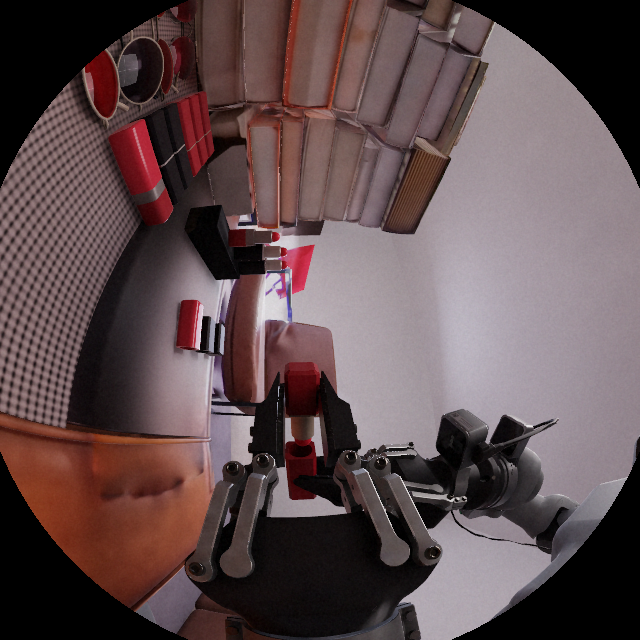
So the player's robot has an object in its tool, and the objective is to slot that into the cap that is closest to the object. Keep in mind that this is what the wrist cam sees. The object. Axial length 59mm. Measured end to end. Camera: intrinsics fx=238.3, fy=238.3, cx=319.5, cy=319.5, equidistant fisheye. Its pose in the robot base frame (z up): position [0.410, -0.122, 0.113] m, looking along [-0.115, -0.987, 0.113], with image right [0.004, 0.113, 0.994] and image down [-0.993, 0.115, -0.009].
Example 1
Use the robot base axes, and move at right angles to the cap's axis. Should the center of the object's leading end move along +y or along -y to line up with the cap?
+y
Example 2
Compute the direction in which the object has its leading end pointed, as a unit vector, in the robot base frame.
[-1.00, -0.03, 0.00]
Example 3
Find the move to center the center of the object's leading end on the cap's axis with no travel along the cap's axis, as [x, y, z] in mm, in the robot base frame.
[-0.1, 4.2, -2.2]
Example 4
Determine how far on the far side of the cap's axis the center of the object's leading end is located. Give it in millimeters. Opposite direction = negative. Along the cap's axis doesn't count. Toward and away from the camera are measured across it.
4.3
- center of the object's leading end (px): (303, 444)
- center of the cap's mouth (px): (300, 449)
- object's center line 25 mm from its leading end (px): (302, 414)
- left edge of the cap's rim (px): (288, 449)
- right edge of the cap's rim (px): (312, 449)
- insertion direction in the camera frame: [-0.01, 0.99, 0.14]
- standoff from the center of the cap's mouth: 1.9 mm
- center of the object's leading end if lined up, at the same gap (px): (300, 447)
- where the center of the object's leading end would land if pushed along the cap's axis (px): (303, 446)
